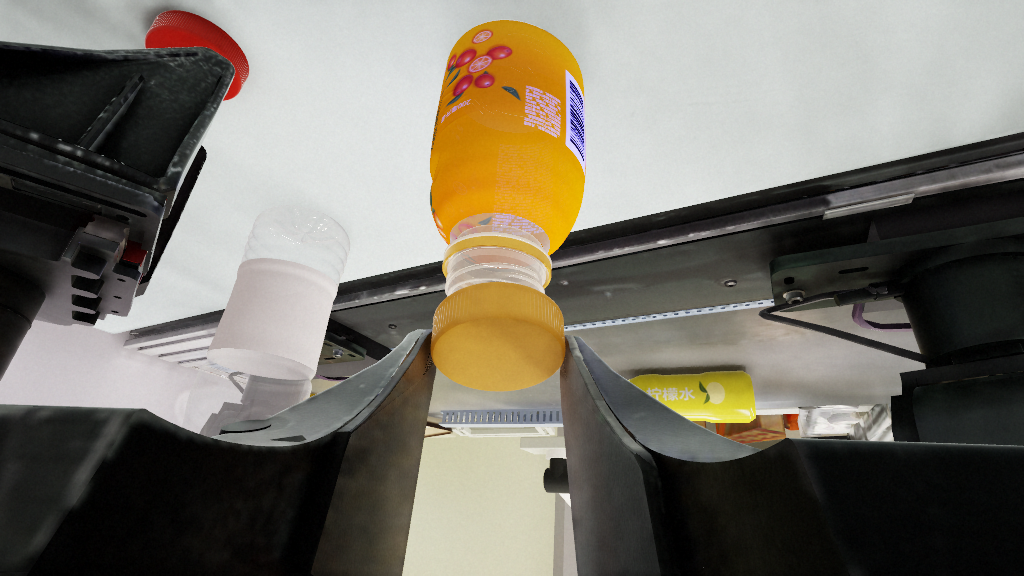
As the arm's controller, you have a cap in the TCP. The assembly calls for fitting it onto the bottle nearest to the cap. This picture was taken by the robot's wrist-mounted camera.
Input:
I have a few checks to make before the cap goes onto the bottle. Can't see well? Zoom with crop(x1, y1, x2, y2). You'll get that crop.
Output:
crop(410, 180, 630, 400)
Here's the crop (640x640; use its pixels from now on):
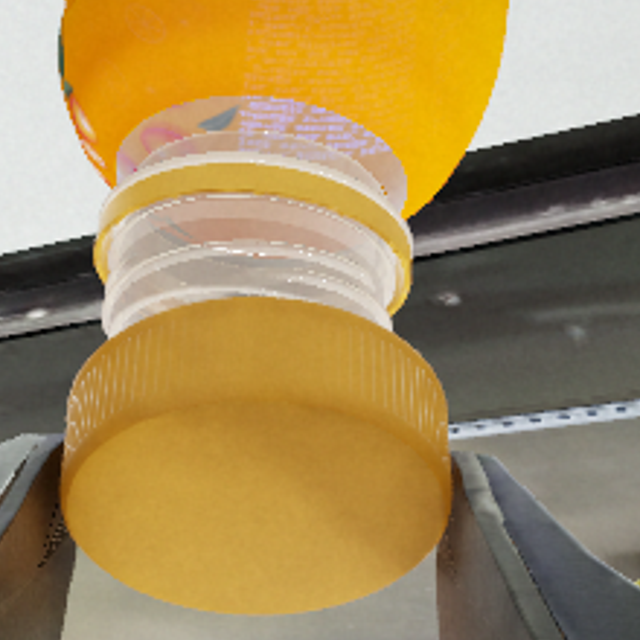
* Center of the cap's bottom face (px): x=258, y=424
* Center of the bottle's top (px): x=243, y=353
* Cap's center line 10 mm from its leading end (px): x=256, y=503
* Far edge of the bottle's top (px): x=239, y=408
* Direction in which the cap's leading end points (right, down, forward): [-0.01, -0.74, 0.68]
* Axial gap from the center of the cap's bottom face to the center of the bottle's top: 16.3 mm
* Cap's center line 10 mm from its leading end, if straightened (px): x=249, y=515
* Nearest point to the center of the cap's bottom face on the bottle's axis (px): x=230, y=479
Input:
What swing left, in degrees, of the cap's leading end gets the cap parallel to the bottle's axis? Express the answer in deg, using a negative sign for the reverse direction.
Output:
-3
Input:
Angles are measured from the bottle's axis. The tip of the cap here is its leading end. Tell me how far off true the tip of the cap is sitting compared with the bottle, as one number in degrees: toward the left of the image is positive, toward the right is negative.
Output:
3°
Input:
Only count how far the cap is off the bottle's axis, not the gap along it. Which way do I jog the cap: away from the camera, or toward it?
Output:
away
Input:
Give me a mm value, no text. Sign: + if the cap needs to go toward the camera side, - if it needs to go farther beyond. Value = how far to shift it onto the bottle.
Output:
-17.3
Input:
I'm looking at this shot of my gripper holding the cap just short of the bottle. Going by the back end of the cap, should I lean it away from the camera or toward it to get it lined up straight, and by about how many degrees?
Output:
Away from the camera, 15°
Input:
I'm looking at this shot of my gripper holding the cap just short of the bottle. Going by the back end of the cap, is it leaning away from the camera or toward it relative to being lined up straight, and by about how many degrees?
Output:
Toward the camera, 15°
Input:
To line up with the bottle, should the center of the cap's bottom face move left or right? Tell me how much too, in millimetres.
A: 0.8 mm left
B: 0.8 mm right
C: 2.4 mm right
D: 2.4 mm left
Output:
D
